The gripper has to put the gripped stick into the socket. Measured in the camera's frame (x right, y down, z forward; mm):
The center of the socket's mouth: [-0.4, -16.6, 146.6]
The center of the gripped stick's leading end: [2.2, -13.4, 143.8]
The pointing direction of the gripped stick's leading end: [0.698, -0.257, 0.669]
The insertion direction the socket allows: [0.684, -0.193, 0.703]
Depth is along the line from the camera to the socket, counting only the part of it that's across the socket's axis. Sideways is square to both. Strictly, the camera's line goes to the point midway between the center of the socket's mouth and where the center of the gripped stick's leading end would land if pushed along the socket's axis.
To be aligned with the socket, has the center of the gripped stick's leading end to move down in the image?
No
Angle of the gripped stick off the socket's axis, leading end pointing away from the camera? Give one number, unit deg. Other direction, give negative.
-2
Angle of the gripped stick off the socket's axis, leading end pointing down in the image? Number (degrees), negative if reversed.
-4
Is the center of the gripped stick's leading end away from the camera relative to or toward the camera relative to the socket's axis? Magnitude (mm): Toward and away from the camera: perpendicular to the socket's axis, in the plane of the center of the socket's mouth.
3.7 mm toward
